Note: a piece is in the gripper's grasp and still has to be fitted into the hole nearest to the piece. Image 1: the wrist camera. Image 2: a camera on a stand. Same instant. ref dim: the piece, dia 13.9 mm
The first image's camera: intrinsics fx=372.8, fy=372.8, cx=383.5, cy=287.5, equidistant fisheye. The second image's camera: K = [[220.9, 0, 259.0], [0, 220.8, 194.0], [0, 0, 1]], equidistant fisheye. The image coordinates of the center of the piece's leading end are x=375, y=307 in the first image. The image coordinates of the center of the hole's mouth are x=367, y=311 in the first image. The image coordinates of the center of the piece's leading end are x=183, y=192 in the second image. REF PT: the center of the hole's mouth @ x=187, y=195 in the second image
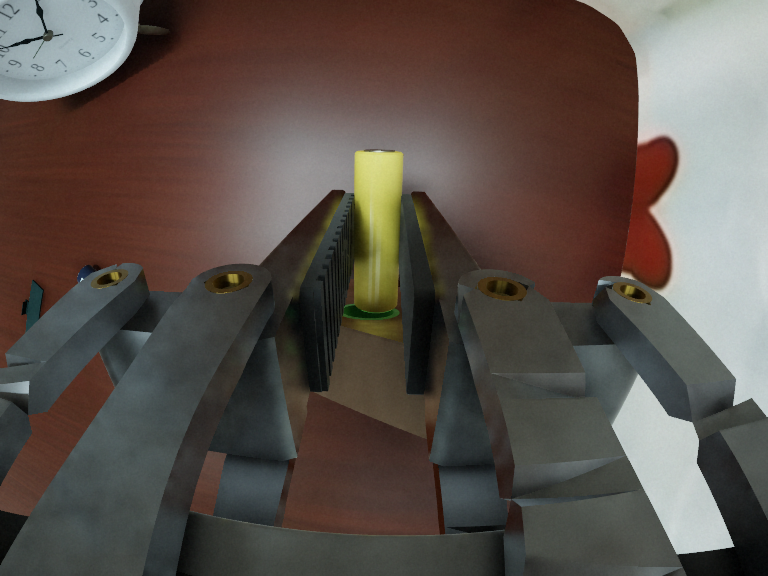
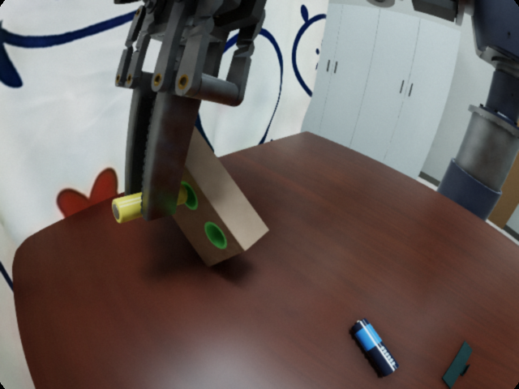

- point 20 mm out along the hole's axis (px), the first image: x=369, y=251
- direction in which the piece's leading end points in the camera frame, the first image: [-0.03, 0.91, 0.40]
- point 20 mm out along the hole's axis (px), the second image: x=163, y=208
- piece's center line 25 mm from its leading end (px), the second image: x=152, y=201
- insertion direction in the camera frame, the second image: [0.60, -0.40, 0.70]
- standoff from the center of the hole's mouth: 2 mm
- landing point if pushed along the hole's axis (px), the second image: x=185, y=191
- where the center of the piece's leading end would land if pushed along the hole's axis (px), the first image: x=375, y=312
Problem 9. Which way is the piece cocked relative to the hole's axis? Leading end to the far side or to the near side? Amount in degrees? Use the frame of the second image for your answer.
far side, 9°
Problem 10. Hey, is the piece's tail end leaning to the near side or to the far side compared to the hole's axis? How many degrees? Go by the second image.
near side, 9°
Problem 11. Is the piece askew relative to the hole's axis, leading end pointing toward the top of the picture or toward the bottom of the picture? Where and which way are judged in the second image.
down
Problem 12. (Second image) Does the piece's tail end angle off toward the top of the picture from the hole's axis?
yes
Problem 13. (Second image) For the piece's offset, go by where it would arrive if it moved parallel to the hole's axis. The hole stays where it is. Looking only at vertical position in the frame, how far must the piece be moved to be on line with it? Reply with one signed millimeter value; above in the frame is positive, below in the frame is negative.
-3 mm
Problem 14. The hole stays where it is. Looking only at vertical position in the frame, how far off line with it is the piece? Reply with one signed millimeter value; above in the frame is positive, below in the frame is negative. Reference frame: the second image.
+3 mm
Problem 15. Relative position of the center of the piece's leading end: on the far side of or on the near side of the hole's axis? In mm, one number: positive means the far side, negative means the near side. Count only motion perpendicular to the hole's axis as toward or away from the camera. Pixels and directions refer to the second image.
1
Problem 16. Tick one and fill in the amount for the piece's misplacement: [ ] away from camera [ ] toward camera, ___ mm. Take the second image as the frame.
Away from camera, 1 mm
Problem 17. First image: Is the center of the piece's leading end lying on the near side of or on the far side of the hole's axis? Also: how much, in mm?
near side, 2 mm
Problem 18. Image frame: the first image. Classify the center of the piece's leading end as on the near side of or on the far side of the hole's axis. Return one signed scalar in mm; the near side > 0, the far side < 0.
2
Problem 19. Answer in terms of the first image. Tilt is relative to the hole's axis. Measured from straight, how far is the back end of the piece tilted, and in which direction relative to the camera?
13°, toward the camera
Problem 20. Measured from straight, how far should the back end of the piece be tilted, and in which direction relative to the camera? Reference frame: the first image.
13°, away from the camera
